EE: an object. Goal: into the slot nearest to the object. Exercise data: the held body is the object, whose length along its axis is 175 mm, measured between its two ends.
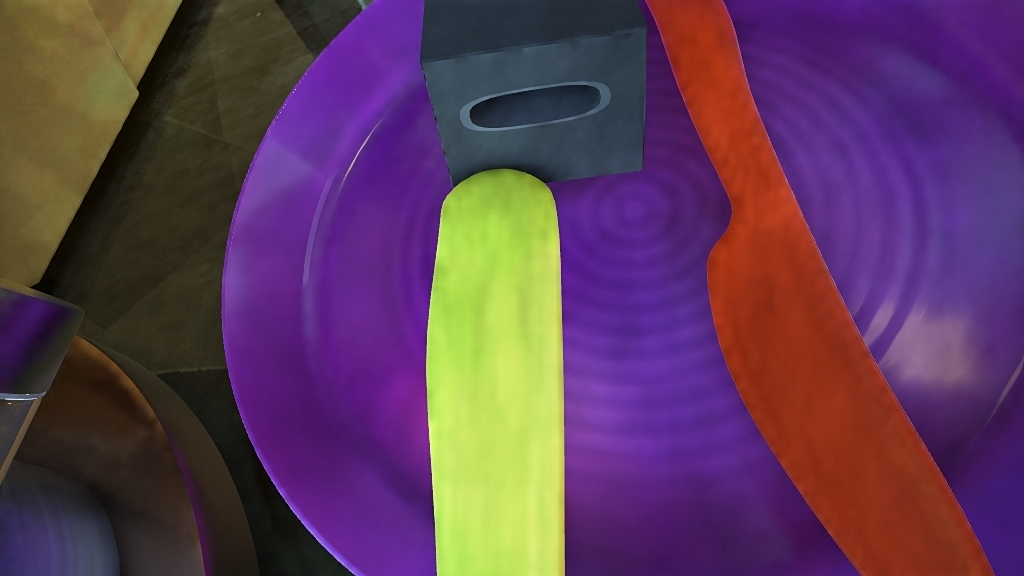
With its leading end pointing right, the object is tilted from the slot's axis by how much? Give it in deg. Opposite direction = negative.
1.3
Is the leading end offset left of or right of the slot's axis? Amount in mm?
Left, 7.5 mm
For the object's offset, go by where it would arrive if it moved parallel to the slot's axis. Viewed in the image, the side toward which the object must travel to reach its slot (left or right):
Right
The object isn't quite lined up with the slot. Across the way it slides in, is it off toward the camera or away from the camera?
away
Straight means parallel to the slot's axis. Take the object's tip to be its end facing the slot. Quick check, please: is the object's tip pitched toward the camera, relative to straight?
Yes
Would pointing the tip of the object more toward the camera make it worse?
Yes
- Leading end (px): [494, 172]
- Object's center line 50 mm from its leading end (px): [500, 446]
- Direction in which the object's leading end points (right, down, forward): [-0.03, -0.79, 0.61]
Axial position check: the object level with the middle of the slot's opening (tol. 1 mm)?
Yes
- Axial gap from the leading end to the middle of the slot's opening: 0.7 mm
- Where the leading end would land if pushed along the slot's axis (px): [494, 169]
